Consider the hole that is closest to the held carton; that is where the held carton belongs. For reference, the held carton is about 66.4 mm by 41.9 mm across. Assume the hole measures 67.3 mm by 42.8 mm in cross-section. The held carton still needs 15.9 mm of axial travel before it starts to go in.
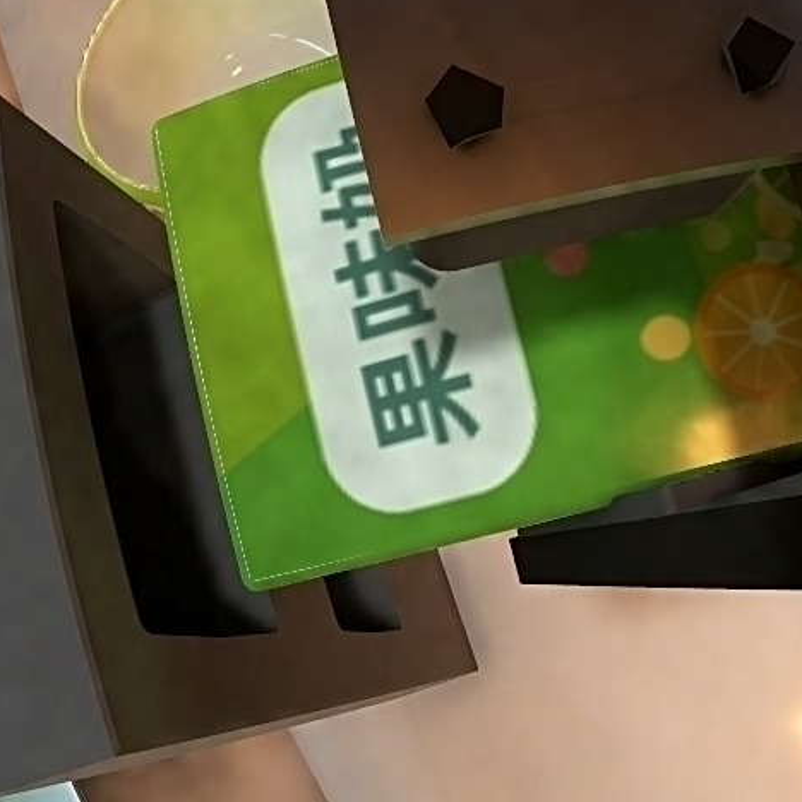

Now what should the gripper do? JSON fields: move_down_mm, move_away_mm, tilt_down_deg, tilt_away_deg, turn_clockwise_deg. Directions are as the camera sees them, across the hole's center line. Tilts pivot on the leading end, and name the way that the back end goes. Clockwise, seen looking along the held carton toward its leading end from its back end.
{"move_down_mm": 3.7, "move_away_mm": -0.3, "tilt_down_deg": -7, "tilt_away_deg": 1, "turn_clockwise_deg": 10}
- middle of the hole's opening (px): (165, 425)
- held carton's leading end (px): (244, 362)
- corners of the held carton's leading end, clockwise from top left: (143, 121), (253, 199), (335, 561), (240, 595)
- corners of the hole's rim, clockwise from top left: (50, 192), (185, 284), (281, 635), (144, 638)
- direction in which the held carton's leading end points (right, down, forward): [-0.96, 0.24, 0.11]
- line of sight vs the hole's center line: 65°
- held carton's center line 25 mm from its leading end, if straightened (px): (397, 295)
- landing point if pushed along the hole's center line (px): (156, 403)
